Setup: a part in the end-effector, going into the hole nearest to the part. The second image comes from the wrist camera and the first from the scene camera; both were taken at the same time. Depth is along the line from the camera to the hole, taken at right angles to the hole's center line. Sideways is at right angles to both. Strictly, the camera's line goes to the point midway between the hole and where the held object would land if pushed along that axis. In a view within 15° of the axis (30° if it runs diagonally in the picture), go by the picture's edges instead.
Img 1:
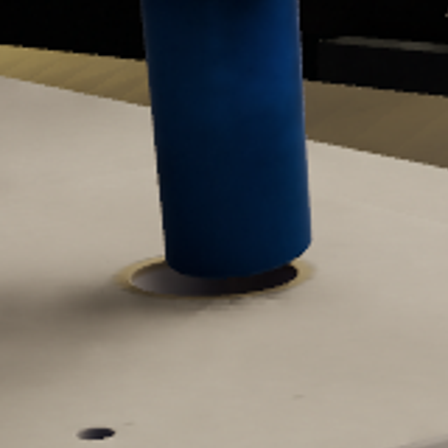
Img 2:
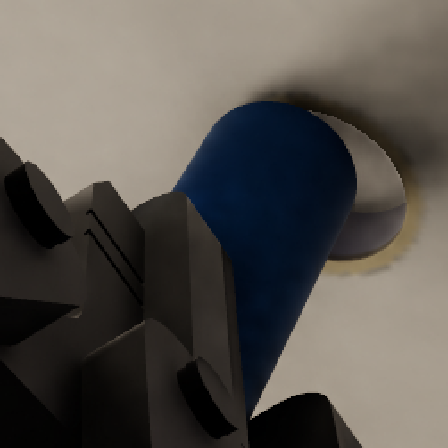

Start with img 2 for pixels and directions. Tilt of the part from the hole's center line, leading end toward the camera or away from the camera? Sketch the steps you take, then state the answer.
If it were straight, the part would be seen about 42° from end-on
It's seen about 35° from end-on
Its back end leans 42 - 35 = 7° toward the camera, so its leading end points away from the camera
Answer: away

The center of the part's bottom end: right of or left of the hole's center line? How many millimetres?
3.9 mm left

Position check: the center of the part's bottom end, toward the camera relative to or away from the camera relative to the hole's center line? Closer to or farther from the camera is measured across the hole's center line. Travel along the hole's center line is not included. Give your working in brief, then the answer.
Img 2: leading end at (280, 170), hole at (316, 187)
Img 1: leading end at (239, 255), hole at (213, 273)
Let g be the gap along the axis, d the offset away from img 2's camera, and s the offset to the right in img 2
s ≈ -3.9 mm
In img 2 it looks 0.3 mm out along the axis: 0.66 g + 0.75 d + 0.01 s = 0.3
In img 1 it looks 1.8 mm out along the axis: 0.97 g + 0.22 d + 0.1 s = 1.8
Solving: g = 2.7 mm, d = -1.9 mm
Answer: toward
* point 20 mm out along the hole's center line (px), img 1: (210, 86)
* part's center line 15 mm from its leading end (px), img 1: (227, 116)
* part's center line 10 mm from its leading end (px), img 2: (250, 224)
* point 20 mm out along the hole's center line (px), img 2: (244, 314)
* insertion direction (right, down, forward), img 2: [0.41, -0.49, 0.77]
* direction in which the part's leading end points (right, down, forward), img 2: [0.35, -0.42, 0.84]
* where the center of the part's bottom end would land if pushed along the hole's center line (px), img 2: (289, 154)
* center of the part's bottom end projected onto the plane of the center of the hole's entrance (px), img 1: (239, 280)
